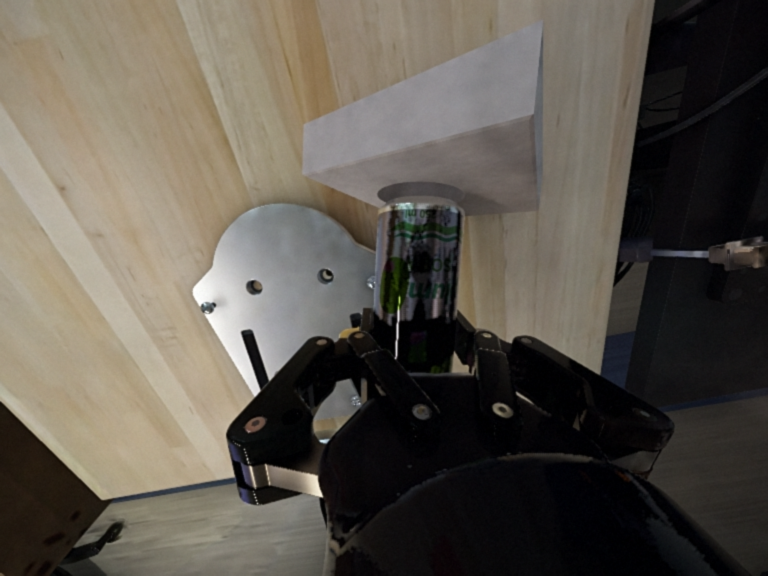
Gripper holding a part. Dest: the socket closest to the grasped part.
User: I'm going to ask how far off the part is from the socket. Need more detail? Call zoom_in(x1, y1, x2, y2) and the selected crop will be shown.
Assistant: zoom_in(330, 100, 610, 380)
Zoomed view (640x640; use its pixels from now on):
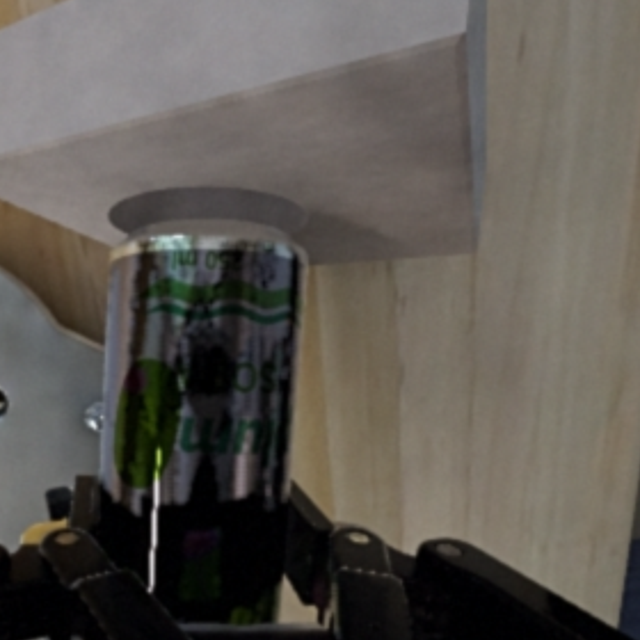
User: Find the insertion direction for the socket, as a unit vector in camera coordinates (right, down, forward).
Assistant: [0.06, -1.00, -0.08]
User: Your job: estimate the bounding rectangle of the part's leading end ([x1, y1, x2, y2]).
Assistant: [123, 216, 295, 259]
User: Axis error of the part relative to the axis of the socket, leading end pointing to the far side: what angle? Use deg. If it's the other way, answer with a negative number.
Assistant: -1
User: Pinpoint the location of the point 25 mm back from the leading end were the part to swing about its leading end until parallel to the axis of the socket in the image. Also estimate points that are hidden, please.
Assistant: (201, 334)
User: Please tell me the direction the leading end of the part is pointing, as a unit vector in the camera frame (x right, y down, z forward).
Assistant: [0.05, -0.99, -0.10]
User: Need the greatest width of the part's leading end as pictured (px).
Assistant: 173
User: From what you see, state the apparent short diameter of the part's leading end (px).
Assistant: 42
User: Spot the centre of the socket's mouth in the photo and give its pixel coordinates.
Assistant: (205, 222)
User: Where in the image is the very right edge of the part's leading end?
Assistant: (294, 242)
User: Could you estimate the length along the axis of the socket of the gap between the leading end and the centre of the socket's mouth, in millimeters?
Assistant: 6.3
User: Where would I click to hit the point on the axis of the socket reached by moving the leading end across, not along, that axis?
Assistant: (203, 245)
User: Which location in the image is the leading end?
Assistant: (207, 241)
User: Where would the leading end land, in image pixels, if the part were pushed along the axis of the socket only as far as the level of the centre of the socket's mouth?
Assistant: (209, 217)
